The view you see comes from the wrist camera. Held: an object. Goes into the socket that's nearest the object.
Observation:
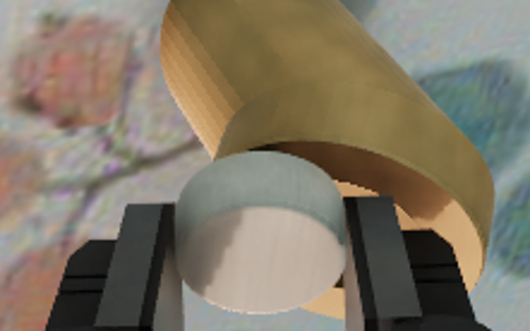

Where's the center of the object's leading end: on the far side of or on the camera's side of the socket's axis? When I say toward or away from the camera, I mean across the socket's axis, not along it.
camera's side

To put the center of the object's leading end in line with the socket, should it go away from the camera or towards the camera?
away

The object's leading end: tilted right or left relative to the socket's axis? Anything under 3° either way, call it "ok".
left

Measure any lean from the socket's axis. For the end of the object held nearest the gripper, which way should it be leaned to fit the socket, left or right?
left

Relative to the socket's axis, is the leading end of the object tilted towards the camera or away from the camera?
away

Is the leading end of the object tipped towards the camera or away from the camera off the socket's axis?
away
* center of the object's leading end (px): [259, 206]
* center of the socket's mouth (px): [339, 237]
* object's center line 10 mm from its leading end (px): [261, 261]
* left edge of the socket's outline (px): [255, 211]
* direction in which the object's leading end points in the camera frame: [-0.01, -0.62, 0.78]
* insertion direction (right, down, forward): [0.26, -0.66, 0.70]
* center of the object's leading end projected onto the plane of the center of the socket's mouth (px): [269, 175]
